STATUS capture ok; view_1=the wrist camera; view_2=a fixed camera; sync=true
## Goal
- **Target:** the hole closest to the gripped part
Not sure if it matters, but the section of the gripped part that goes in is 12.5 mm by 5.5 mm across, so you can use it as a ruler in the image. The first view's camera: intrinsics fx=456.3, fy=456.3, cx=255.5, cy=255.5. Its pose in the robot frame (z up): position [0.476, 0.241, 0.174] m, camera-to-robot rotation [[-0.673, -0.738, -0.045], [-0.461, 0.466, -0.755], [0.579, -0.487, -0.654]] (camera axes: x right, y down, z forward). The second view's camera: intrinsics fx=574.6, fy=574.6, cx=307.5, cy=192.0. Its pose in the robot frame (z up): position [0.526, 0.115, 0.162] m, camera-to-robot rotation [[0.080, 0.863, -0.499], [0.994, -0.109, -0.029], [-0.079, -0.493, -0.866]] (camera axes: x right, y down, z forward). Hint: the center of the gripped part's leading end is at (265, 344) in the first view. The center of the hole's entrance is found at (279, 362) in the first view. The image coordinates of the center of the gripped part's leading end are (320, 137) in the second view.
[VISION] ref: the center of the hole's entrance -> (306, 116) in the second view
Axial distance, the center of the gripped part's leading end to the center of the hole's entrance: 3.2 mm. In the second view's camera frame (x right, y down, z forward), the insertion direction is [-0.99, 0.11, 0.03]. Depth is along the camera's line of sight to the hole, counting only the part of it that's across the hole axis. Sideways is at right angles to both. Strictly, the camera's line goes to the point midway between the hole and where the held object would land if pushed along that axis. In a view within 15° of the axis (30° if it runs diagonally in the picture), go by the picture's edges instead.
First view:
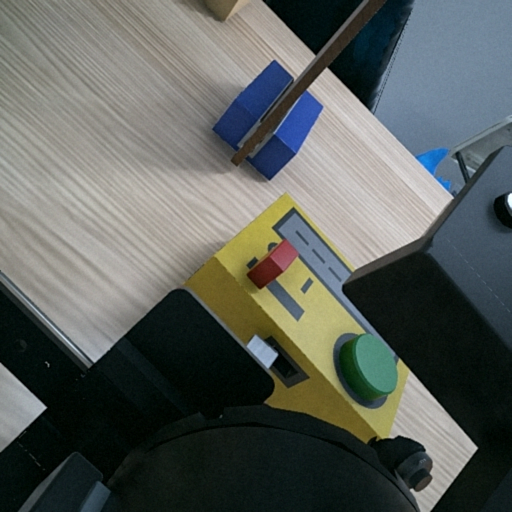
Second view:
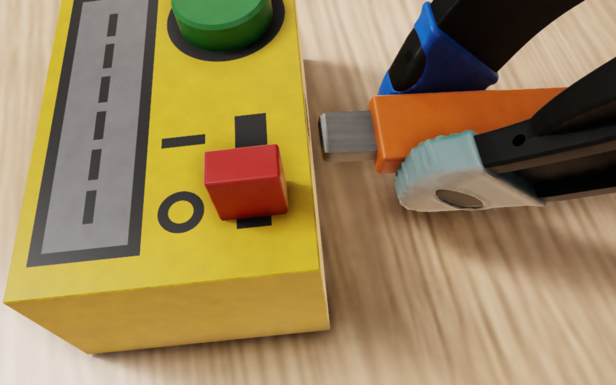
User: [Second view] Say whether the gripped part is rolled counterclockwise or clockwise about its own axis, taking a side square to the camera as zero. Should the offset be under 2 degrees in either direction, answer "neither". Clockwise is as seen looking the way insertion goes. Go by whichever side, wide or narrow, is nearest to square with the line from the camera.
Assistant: clockwise
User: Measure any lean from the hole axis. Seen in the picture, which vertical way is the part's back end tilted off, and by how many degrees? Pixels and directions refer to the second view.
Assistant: Down, 3°
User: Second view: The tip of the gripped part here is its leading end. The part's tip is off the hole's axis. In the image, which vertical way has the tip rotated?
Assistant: Up
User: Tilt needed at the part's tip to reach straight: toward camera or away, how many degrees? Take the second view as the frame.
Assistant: Away, 8°
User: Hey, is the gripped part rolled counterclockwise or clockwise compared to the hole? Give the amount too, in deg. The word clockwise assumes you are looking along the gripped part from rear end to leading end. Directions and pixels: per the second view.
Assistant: counterclockwise, 8 degrees
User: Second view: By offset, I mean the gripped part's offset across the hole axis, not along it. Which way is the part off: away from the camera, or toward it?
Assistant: toward
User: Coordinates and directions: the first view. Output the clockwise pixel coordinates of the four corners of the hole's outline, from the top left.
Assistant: (262, 353), (273, 346), (297, 372), (285, 378)
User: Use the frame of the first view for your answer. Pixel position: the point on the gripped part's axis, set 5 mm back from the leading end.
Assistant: (259, 353)
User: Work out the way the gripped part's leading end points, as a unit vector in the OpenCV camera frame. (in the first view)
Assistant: [0.52, -0.56, 0.65]
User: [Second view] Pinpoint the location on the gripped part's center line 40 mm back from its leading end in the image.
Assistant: (465, 129)
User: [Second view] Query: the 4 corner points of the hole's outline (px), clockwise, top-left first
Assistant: (303, 87), (306, 104), (310, 146), (307, 129)
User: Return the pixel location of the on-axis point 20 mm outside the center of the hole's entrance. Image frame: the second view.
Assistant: (377, 108)
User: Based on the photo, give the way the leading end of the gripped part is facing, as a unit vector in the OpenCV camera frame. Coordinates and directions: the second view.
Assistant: [-0.99, 0.07, -0.12]
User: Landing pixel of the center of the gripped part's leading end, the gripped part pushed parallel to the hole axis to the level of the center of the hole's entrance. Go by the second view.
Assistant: (308, 139)
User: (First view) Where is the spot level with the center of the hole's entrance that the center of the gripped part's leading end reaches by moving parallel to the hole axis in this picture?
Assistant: (268, 339)
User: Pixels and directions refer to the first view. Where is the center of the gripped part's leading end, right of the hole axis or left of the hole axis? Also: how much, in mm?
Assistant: left, 9.0 mm
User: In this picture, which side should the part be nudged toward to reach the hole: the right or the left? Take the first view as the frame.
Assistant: It should be nudged toward the right.
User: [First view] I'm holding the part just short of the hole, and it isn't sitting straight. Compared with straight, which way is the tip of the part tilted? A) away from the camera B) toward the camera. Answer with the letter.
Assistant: B
